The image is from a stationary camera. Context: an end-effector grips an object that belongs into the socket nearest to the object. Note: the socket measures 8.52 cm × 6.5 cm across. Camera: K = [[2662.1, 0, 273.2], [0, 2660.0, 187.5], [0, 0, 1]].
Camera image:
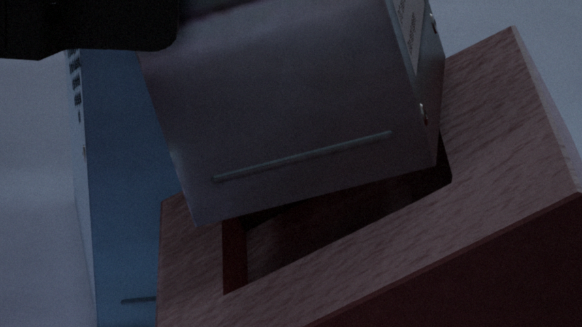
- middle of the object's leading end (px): (326, 138)
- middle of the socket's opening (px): (330, 184)
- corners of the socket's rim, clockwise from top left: (221, 186), (427, 83), (454, 182), (223, 296)
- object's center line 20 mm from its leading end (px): (304, 70)
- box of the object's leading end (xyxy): [195, 57, 445, 227]
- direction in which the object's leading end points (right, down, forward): [0.30, 0.89, 0.33]
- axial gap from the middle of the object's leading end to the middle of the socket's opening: 10 mm
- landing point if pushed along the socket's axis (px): (343, 171)
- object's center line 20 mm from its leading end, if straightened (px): (291, 74)
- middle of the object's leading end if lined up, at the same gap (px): (312, 151)
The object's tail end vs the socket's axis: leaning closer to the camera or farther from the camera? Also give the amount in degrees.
2.0 degrees closer
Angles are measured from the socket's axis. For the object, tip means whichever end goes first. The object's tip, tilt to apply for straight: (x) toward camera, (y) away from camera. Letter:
x
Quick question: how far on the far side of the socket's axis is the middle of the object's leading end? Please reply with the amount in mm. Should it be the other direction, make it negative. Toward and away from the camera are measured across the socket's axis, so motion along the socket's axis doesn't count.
+5
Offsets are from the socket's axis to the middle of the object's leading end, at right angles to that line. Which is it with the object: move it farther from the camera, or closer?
Move it closer to the camera, 5 mm.
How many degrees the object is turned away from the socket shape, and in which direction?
7.1° clockwise
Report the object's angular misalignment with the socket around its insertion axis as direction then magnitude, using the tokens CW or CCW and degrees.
CW 7.1
